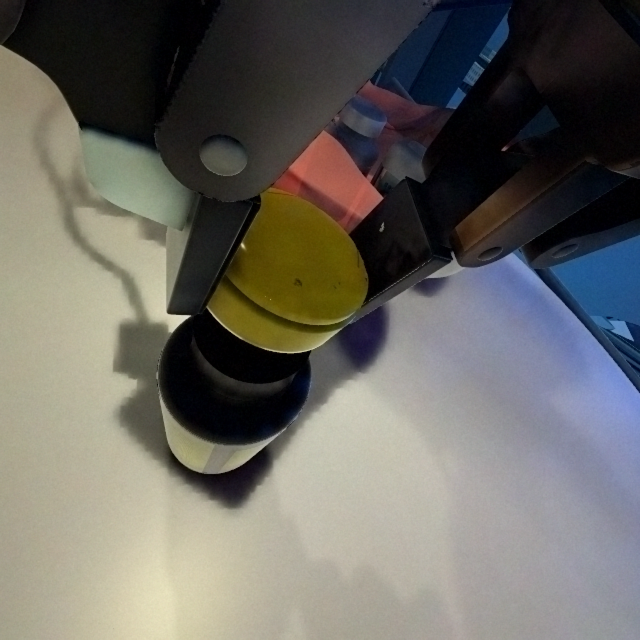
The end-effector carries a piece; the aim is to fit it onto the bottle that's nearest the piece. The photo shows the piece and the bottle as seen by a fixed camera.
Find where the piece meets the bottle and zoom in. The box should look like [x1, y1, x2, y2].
[120, 140, 420, 440]
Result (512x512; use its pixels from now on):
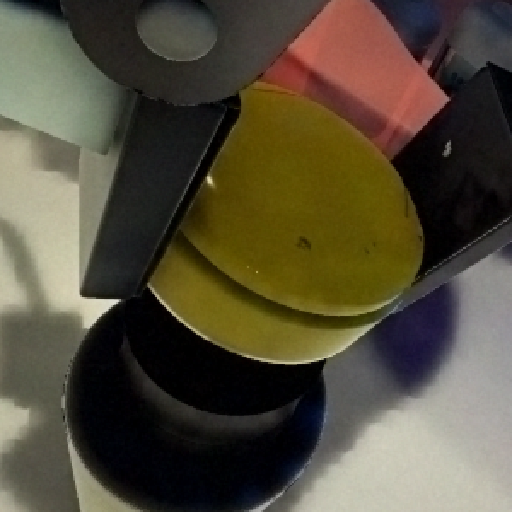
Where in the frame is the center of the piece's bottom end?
[265, 246]
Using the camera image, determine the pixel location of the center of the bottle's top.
[235, 318]
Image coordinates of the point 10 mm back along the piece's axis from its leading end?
[293, 202]
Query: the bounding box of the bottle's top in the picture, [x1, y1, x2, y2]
[123, 237, 330, 416]
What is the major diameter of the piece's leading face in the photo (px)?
270
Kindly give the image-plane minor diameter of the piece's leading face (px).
188
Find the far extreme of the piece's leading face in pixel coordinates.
[295, 173]
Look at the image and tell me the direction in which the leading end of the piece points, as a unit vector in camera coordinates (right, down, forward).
[-0.49, 0.51, 0.70]
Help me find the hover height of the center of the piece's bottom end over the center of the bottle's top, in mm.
8.2
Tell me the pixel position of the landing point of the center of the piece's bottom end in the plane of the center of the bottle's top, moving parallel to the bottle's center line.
[253, 276]
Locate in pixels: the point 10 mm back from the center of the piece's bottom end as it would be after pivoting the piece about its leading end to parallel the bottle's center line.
[284, 201]
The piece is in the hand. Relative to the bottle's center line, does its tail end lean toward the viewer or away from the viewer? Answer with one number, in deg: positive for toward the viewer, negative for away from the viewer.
-3
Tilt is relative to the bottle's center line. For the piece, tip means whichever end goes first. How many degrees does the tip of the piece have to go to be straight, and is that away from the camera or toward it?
3°, away from the camera
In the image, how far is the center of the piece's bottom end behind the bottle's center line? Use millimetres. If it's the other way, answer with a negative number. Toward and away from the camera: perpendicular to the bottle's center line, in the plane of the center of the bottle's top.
8.9
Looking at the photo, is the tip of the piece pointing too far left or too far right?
It's pointing too far left.
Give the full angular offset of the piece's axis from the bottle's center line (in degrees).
8
